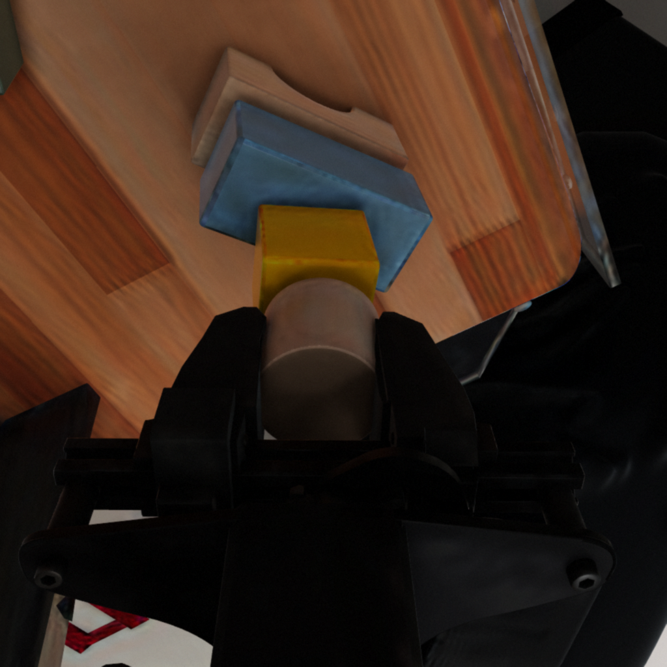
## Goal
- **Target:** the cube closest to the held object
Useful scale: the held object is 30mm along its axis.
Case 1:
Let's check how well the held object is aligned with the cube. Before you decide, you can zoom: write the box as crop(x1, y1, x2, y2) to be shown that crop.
crop(220, 210, 470, 460)
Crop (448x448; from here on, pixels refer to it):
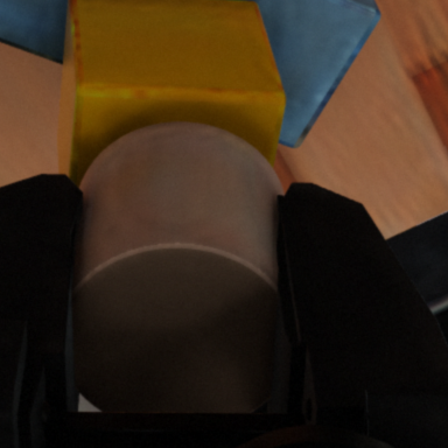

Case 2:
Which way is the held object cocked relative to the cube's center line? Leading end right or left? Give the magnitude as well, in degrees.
6 deg right

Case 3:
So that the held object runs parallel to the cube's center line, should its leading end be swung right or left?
left

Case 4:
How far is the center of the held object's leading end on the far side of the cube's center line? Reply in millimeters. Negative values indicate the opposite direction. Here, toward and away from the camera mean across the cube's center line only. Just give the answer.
0

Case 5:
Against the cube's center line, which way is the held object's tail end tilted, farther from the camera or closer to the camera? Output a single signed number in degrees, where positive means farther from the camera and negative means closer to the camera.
-5

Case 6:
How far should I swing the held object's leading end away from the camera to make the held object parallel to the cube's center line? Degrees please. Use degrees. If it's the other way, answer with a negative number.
-5

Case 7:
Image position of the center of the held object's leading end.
(181, 210)

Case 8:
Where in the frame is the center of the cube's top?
(172, 176)

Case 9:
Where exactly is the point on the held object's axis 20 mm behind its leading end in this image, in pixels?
(180, 295)

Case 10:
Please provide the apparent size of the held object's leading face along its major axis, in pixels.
210

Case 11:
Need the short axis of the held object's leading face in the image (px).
176

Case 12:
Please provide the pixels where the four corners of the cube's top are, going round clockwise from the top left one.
(76, 87), (289, 96), (259, 256), (62, 251)

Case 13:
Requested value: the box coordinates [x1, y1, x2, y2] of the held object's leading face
[76, 119, 286, 295]

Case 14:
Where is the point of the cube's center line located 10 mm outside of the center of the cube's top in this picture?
(180, 218)

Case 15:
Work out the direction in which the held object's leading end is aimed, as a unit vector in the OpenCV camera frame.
[-0.01, -0.55, 0.84]

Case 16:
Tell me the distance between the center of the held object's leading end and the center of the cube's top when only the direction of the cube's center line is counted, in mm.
8

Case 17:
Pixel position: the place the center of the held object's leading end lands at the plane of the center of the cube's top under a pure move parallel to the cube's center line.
(175, 177)

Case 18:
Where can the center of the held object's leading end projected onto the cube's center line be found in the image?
(178, 210)

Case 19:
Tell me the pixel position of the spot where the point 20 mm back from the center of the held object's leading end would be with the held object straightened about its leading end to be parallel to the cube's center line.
(198, 303)
